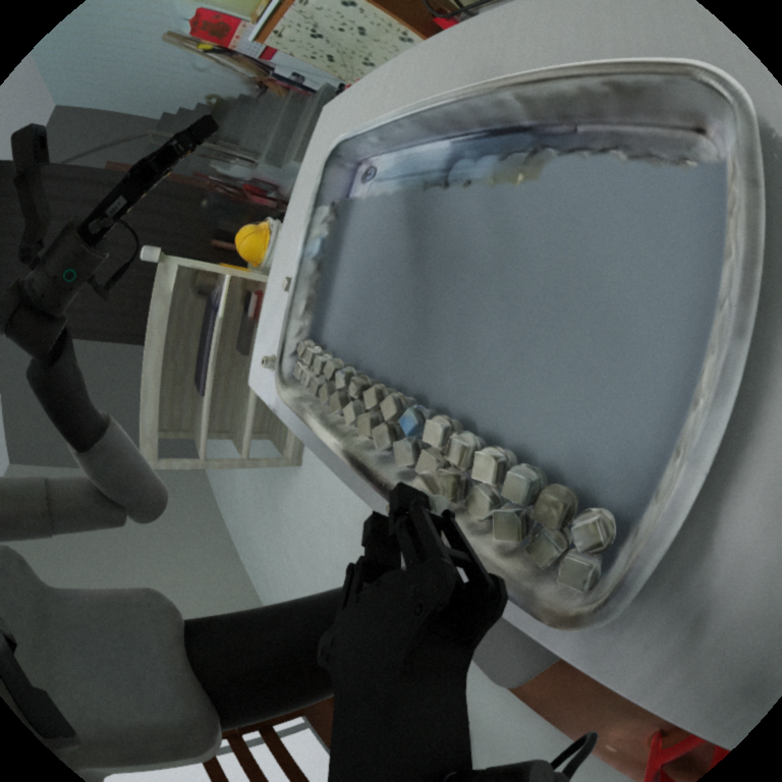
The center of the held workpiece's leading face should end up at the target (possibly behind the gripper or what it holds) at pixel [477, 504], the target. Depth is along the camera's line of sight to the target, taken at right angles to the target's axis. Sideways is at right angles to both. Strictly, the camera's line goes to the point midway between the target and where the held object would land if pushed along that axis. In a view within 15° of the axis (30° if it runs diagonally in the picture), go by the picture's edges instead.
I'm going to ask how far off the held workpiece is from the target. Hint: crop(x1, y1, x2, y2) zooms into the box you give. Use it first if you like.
crop(400, 420, 530, 550)
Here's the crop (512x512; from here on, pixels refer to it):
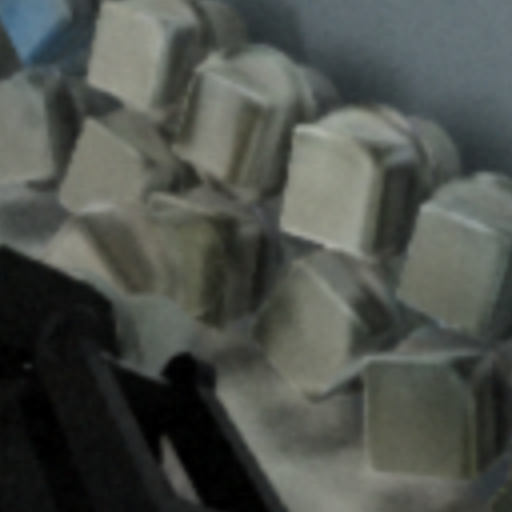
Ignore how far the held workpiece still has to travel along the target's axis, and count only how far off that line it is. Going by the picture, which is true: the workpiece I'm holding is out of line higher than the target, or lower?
higher
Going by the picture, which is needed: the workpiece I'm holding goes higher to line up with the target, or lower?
lower
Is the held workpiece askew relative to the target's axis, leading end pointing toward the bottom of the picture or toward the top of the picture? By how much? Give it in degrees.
Down, 9 deg
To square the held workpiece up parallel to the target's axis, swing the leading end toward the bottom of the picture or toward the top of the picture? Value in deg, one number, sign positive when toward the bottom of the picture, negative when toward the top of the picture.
-9
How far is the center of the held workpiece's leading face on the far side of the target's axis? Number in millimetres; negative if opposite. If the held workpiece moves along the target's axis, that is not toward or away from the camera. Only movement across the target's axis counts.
-4.1
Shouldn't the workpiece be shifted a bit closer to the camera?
No
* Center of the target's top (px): [302, 333]
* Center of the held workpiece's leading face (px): [157, 363]
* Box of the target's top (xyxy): [240, 256, 369, 409]
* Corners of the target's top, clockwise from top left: [296, 256], [369, 334], [308, 409], [240, 332]
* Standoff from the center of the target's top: 40.4 mm
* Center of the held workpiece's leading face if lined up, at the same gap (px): [141, 384]
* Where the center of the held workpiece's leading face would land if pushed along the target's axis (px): [318, 313]
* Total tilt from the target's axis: 9 deg
